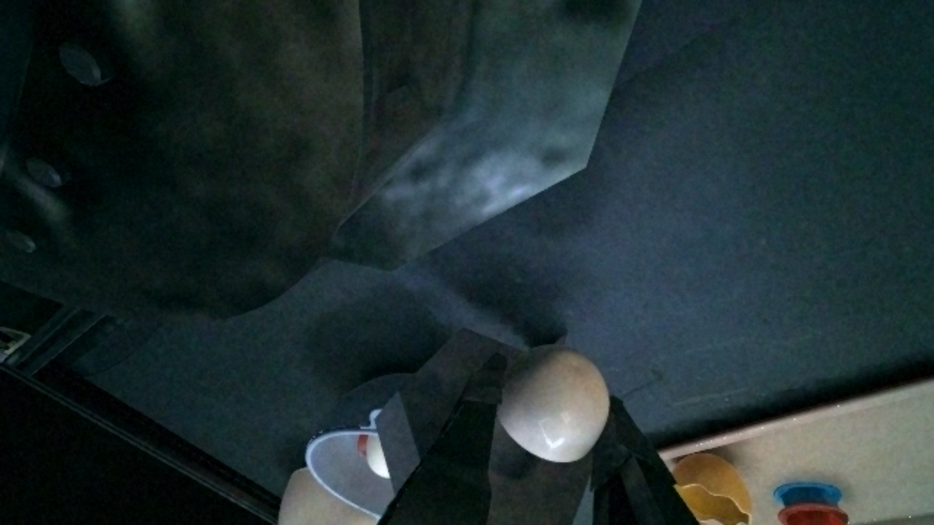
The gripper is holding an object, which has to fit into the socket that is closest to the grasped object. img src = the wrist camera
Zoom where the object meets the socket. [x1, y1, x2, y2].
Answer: [370, 255, 640, 525]
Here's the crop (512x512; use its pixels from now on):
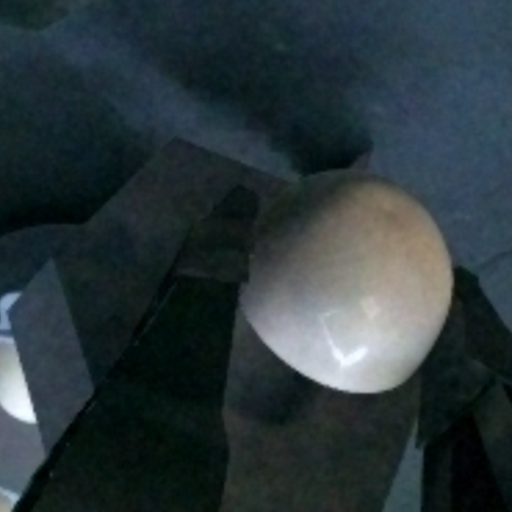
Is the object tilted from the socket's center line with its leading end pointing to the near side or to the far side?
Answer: far side
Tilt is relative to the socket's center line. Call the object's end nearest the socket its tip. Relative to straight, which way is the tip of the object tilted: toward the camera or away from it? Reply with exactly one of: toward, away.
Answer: away
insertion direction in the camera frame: [-0.46, 0.62, 0.63]
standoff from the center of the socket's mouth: 0.0194 m
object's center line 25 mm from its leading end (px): (384, 216)
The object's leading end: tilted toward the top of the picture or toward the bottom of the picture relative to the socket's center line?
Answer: down
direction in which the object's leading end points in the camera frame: [-0.28, 0.76, 0.59]
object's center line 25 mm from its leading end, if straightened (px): (412, 237)
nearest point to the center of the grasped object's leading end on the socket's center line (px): (308, 283)
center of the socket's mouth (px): (256, 322)
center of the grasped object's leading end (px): (329, 296)
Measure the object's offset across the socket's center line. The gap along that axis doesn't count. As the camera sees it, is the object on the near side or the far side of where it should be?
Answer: the far side
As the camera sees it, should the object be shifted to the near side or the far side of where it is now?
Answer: the near side
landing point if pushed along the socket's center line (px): (276, 334)
